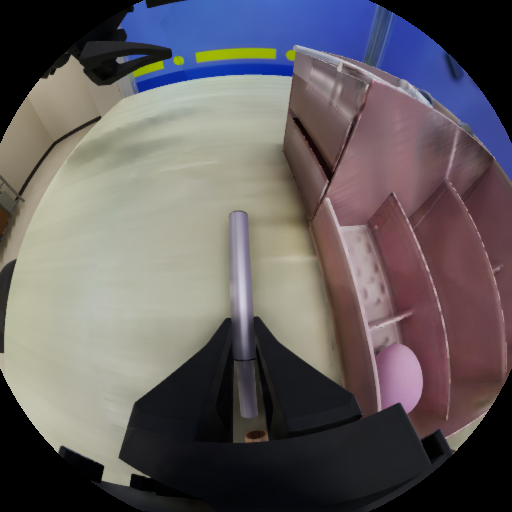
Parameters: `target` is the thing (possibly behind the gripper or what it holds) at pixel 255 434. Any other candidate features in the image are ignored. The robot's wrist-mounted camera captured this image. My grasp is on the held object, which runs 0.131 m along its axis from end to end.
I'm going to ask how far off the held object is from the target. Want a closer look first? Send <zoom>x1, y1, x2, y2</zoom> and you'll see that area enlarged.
<zoom>200, 350, 310, 460</zoom>
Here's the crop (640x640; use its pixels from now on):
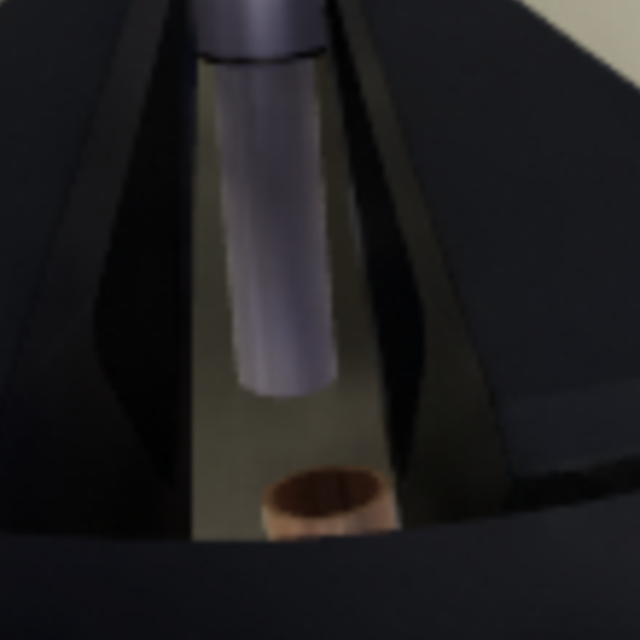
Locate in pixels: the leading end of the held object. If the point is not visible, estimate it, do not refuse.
x=287, y=376
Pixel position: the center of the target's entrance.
x=325, y=492
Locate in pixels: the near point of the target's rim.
x=330, y=516
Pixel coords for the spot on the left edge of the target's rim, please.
x=269, y=499
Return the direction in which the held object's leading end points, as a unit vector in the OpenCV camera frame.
[0.07, 0.94, -0.34]
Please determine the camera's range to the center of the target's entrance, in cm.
13.1 cm
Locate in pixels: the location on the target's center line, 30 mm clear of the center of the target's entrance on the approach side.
x=283, y=246
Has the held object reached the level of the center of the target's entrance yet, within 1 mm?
No
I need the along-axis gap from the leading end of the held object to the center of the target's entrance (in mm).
13.8 mm
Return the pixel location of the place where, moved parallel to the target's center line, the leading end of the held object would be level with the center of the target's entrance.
x=306, y=481
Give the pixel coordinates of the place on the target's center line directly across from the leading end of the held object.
x=306, y=384
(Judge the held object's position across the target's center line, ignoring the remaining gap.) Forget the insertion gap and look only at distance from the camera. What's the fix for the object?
Move it toward the camera.
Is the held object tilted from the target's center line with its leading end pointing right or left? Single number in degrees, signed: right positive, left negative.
-4
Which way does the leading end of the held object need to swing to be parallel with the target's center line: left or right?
Right
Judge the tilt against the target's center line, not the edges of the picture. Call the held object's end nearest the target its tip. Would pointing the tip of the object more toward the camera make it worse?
No
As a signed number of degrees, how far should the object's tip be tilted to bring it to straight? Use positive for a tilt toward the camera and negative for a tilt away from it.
+4°
